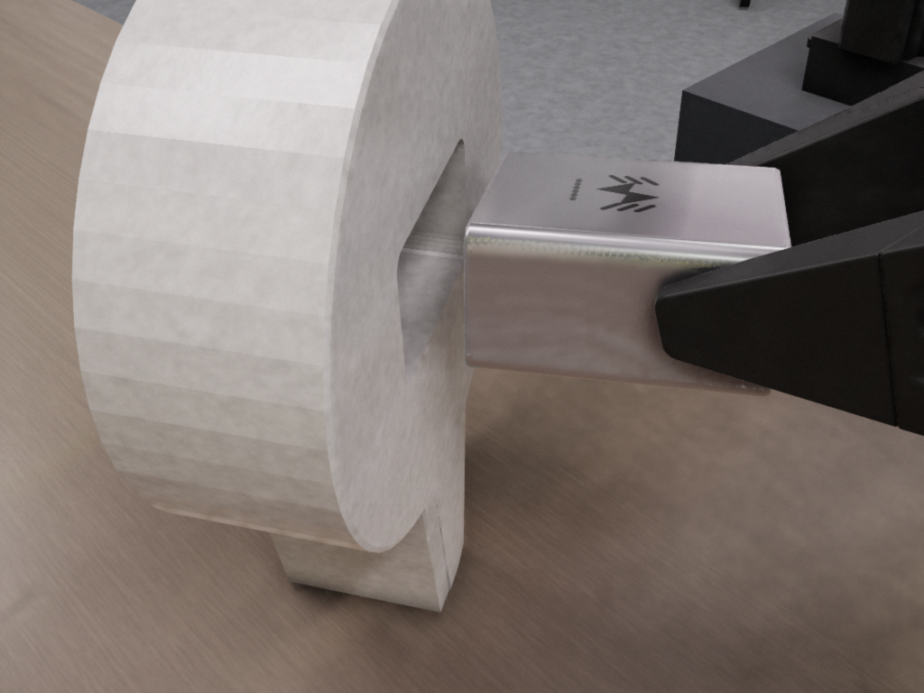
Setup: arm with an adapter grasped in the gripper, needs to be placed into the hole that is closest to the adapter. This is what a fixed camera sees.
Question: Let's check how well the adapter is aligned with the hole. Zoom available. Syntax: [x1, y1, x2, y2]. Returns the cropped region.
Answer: [190, 0, 730, 540]
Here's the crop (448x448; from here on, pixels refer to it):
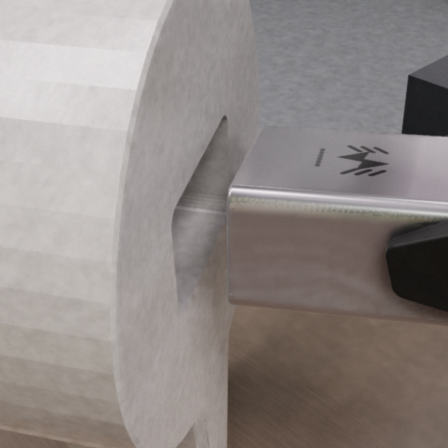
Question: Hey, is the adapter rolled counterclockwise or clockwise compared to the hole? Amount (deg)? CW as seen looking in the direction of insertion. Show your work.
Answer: Across its leading end, its midline runs from x=245, y=264 to x=245, y=152
Matched to the hole, that would run from x=247, y=258 to x=243, y=157
So it's rolled about 11° clockwise
=> 11° clockwise
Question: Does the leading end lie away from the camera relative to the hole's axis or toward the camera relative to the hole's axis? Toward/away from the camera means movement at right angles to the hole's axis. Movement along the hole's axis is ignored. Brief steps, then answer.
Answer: Leading end at x=245, y=210, hole at x=204, y=212
Gap along the axis ≈ 10.0 mm
Pushed straight in, it lands at x=202, y=204
Its miss has a component of 3.0 px toward the camera
Scale that way ≈ 1.11 px/mm
Offset = 3.0 / 1.11 = 2.7 mm
=> toward
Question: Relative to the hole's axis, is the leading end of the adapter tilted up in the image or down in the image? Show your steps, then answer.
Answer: Leading end at x=245, y=210
30 mm back along its center line: x=381, y=221
If it were straight, that would be at x=380, y=227
The difference has a component of 6.5 px up in the image
At about 4.66 px/mm, that's 6.5 / 4.66 = 1.4 mm
Its rear end leans asin(1.4 / 30) = 3° that way, so its leading end points down in the image
=> down
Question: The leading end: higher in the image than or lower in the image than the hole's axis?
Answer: higher
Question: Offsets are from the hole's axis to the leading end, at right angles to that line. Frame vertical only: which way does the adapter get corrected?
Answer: Toward the bottom
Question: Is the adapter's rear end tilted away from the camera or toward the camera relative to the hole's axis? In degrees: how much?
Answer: 2° away
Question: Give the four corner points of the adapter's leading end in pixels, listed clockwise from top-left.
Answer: x=262, y=121, x=261, y=225, x=225, y=310, x=224, y=190
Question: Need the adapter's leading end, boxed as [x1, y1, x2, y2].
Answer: [224, 121, 262, 310]
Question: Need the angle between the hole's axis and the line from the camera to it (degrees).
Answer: 76
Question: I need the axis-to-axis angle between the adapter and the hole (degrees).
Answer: 3
